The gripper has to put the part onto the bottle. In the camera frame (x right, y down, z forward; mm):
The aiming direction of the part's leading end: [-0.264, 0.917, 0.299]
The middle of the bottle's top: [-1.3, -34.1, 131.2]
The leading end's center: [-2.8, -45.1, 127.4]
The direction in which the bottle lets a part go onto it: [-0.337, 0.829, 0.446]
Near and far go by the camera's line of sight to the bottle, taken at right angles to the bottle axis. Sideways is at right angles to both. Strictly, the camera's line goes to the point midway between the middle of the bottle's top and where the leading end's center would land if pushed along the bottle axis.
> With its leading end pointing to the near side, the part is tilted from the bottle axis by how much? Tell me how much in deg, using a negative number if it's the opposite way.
10

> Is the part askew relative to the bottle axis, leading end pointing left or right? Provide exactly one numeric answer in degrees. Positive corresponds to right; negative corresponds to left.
5

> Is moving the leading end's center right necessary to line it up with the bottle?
yes

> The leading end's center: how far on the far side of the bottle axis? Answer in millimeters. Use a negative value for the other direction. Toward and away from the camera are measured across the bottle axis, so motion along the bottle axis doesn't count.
2
